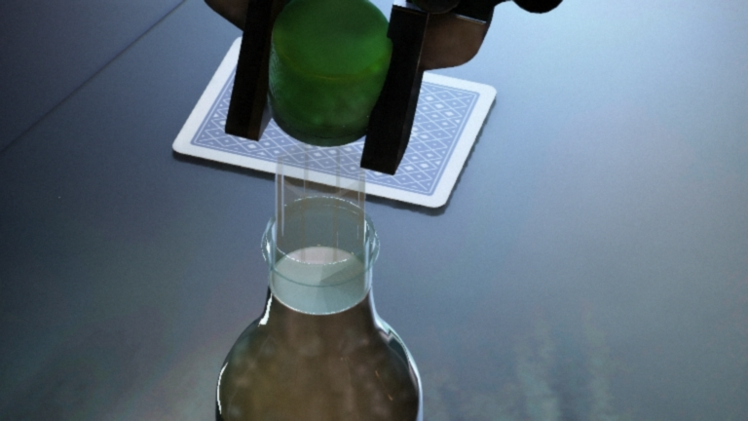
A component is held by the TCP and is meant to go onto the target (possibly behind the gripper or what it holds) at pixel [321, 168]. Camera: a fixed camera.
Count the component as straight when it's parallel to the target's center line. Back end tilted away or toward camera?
toward

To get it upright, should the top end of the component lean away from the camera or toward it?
away

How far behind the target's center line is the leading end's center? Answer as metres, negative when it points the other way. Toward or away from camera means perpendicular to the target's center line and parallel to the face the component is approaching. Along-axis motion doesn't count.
0.0048

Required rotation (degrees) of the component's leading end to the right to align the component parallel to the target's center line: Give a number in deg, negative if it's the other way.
4
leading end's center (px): (324, 100)
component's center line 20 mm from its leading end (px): (331, 42)
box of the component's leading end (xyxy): [266, 53, 383, 147]
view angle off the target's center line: 50°
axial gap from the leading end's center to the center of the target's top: 0.0148 m
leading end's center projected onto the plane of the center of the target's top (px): (324, 153)
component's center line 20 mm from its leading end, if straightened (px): (324, 24)
